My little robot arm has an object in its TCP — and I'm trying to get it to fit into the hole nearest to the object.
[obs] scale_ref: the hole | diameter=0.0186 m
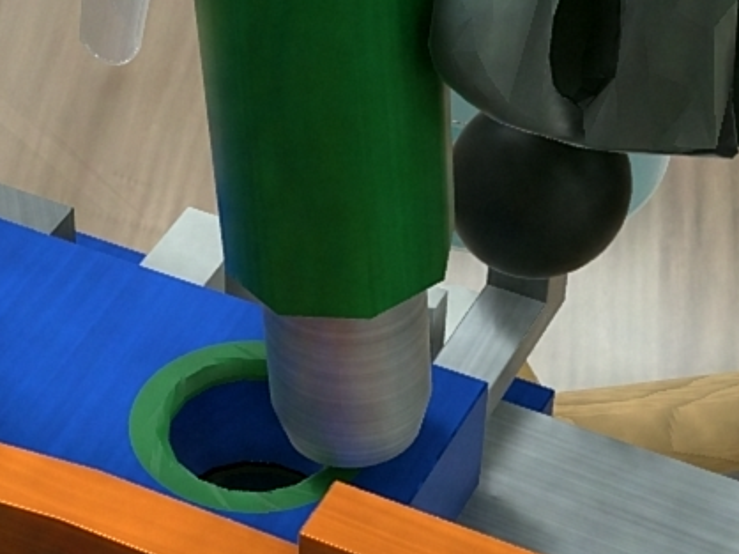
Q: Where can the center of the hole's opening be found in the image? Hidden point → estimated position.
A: (252, 423)

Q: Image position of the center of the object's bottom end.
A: (353, 424)

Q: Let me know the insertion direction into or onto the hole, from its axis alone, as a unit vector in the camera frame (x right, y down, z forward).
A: [0.03, 0.71, 0.70]

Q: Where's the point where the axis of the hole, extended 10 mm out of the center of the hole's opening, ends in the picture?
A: (253, 355)

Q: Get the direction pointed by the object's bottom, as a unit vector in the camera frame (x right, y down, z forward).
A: [0.12, 0.73, 0.67]

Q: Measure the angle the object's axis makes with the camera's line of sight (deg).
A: 48 degrees

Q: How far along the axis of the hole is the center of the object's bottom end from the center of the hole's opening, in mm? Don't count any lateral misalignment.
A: 2 mm

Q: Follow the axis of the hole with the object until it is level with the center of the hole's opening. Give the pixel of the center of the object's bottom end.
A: (352, 437)

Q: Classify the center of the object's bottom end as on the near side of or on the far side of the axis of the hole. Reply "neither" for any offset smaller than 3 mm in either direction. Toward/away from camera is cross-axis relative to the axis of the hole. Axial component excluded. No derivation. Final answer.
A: neither

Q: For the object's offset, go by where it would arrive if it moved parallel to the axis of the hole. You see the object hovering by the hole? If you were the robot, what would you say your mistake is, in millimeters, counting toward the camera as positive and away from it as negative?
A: +2 mm

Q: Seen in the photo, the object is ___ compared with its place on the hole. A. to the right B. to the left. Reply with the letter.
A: A

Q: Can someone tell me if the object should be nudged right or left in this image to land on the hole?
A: It should be nudged left.

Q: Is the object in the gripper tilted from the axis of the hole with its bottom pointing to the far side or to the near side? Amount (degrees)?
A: near side, 2 degrees

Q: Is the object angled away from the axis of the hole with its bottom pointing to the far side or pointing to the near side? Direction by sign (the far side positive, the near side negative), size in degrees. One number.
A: -2

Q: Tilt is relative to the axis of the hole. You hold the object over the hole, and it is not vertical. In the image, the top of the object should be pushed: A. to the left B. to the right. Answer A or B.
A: B

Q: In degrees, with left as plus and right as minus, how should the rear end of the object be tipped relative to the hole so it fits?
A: -5°
